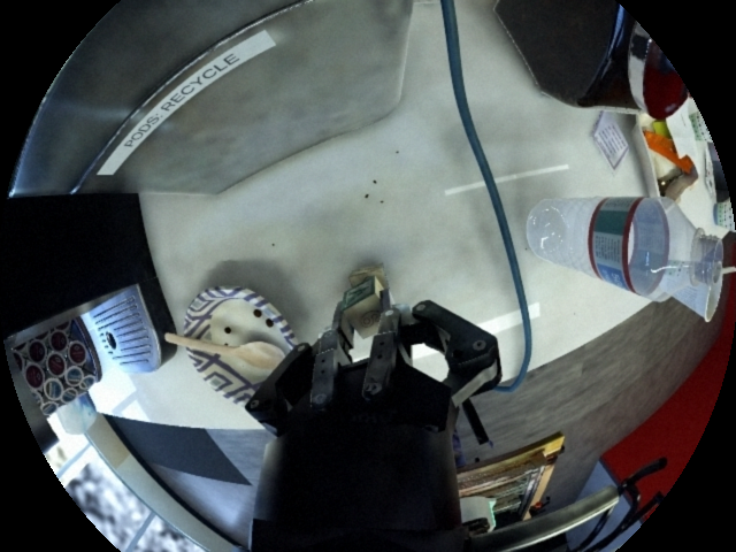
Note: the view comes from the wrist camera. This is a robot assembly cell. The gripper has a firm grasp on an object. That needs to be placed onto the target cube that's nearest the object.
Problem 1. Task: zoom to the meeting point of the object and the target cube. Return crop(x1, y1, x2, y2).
crop(300, 240, 420, 360)
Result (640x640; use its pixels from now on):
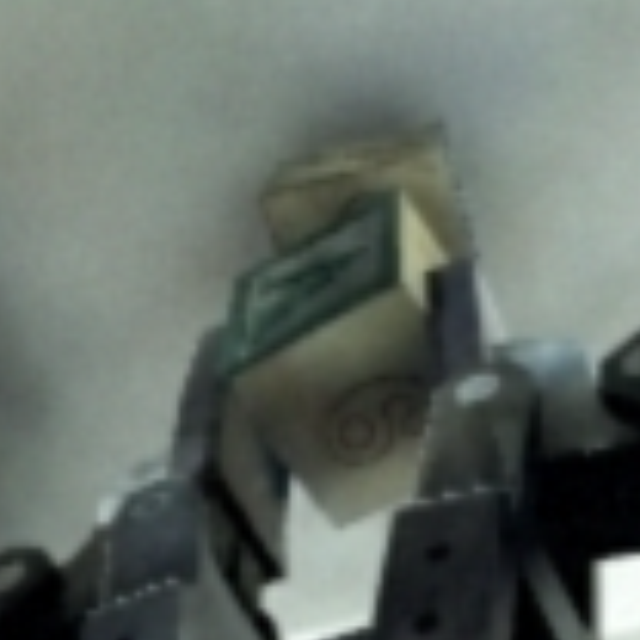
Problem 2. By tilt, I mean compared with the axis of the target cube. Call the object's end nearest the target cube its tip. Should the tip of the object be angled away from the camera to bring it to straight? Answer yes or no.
yes
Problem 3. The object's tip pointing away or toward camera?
toward
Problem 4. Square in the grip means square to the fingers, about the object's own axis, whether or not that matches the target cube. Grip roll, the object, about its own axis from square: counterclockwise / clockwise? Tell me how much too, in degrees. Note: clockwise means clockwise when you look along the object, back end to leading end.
8° counterclockwise
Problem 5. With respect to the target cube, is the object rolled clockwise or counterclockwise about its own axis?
counterclockwise
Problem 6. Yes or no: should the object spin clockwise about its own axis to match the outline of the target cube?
yes
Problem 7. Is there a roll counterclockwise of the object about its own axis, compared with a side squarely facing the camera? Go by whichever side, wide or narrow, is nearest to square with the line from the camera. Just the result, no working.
yes
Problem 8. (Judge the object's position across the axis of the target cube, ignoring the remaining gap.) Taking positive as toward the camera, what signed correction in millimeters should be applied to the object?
+5.8 mm
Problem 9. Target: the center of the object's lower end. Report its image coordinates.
[367, 306]
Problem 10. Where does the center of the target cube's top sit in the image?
[376, 261]
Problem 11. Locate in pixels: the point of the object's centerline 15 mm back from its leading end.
[365, 357]
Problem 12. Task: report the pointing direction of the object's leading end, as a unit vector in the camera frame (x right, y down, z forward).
[0.02, -0.41, 0.91]
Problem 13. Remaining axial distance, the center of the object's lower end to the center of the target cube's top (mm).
Can't tell exactly from this far: probably 0 to 11 mm. A closer look would settle it.
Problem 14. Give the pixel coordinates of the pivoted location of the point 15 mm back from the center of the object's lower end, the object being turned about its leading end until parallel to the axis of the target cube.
[362, 337]
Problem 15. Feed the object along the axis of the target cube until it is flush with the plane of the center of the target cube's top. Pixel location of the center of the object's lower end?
[369, 296]
